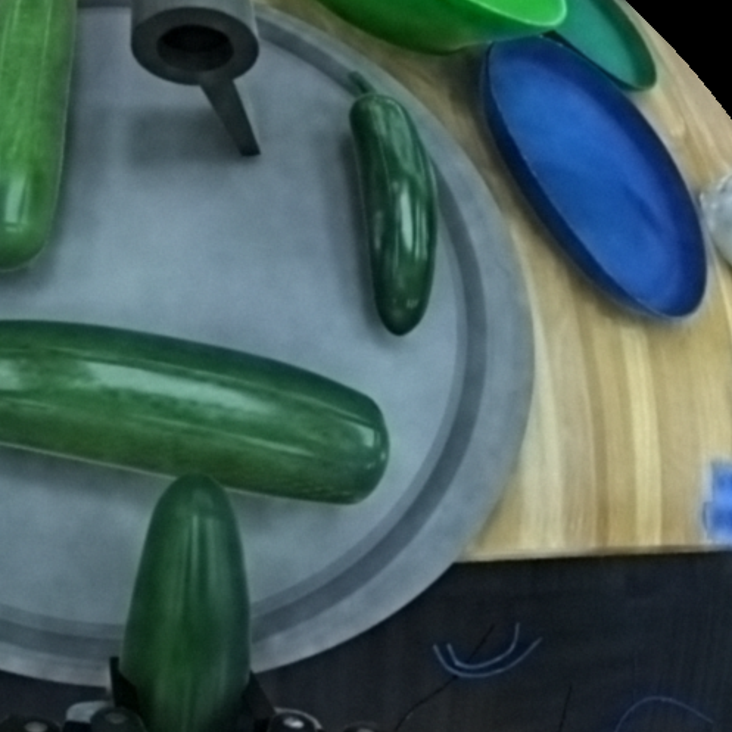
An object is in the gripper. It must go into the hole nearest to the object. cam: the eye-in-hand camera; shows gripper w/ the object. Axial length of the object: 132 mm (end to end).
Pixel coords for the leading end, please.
(196, 471)

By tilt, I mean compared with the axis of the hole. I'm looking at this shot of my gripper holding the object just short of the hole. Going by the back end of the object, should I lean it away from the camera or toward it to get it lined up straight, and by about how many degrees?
Toward the camera, 4.9°

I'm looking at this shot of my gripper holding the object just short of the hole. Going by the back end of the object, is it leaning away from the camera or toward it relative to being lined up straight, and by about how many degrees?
Away from the camera, 4.9°

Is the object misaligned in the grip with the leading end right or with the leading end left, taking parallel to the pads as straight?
Left

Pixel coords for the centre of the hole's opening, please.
(195, 48)

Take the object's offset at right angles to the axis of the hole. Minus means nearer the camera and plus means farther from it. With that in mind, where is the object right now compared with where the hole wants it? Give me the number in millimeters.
+10.4 mm

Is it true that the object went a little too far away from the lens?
Yes

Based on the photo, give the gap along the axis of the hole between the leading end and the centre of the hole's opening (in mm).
139.4 mm

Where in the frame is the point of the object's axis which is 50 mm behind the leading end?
(187, 650)

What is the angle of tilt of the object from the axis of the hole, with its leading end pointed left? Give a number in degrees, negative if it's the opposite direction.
1.3

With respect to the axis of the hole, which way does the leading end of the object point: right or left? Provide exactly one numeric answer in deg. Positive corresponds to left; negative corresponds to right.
1.3

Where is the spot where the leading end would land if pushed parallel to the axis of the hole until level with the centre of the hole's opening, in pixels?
(196, 69)
